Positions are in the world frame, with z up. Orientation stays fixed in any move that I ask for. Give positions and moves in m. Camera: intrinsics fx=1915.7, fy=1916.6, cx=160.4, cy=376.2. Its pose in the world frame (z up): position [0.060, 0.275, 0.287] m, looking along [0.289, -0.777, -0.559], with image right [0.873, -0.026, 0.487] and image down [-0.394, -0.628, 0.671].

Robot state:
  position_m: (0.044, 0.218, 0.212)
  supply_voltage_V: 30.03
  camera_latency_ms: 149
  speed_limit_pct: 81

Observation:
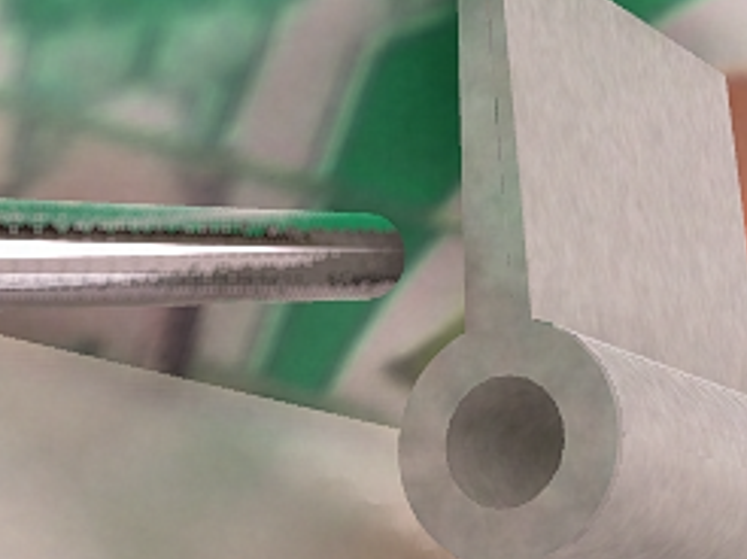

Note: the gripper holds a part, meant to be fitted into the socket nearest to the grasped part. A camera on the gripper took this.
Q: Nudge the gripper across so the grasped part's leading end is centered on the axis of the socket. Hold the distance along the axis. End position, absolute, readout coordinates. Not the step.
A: (0.042, 0.216, 0.232)
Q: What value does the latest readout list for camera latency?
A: 149 ms
